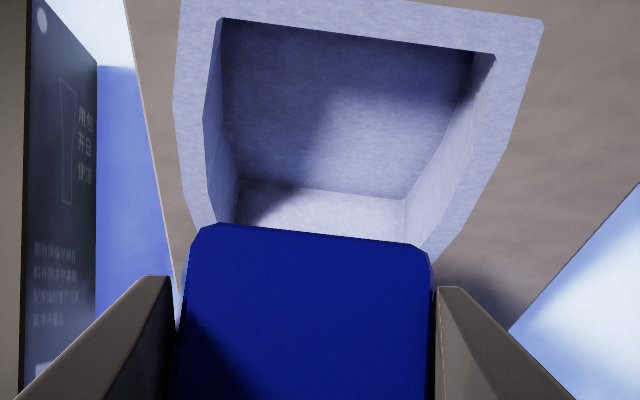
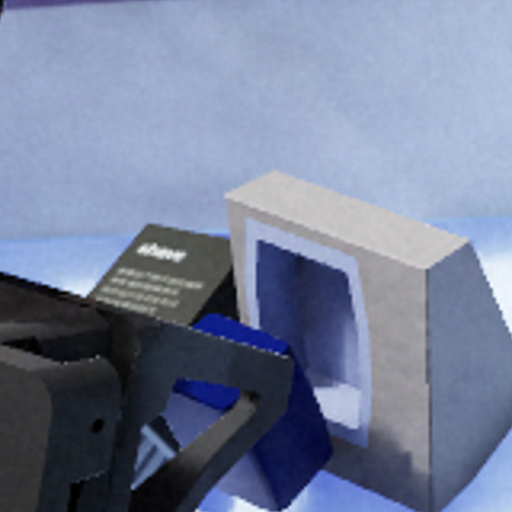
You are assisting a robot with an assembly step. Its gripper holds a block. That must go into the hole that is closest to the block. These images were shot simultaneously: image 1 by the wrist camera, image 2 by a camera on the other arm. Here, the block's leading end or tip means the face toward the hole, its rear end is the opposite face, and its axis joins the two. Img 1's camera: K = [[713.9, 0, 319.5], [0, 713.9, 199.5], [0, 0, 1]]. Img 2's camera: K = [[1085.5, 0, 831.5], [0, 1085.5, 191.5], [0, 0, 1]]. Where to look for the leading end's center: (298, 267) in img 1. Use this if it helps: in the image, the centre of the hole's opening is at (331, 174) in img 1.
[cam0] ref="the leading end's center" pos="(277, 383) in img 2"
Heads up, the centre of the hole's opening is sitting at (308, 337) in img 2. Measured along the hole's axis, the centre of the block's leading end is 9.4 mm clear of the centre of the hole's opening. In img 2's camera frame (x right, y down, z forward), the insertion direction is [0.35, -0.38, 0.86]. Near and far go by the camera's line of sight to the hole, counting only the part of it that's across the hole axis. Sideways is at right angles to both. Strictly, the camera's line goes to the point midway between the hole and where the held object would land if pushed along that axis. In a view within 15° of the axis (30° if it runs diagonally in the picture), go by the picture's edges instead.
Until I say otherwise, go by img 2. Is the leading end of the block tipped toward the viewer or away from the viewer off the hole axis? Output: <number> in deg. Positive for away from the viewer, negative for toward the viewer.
-11
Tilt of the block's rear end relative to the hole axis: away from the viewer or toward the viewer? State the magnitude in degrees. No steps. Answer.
Away, 11°
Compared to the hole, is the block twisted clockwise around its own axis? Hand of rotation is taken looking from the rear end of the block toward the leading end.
Yes
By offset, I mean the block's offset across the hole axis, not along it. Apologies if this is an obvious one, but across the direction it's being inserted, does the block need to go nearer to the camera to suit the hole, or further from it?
nearer
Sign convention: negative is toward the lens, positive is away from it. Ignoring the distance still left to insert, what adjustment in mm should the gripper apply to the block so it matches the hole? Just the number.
-9.7
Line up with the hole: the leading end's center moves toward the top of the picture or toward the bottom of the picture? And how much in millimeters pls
Up, 5.8 mm
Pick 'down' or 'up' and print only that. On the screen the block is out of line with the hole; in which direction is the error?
down
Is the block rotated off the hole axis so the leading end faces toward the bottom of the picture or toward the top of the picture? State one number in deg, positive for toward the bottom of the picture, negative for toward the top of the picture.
-12
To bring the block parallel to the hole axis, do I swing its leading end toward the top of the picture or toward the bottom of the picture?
Down
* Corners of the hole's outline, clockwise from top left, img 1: (194, 13), (520, 57), (415, 272), (211, 247)
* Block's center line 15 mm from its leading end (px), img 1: (288, 374)
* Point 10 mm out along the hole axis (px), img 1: (324, 237)
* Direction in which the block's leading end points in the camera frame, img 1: [0.09, -0.96, 0.26]
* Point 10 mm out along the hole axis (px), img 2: (280, 355)
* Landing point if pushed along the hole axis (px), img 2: (303, 365)
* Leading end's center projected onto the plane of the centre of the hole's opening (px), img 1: (305, 211)
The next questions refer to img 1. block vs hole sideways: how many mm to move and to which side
3.1 mm, right
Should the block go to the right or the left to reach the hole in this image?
The right
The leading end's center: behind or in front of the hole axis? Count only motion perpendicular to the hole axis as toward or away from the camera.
Behind
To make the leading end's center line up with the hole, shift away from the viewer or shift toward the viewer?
Toward
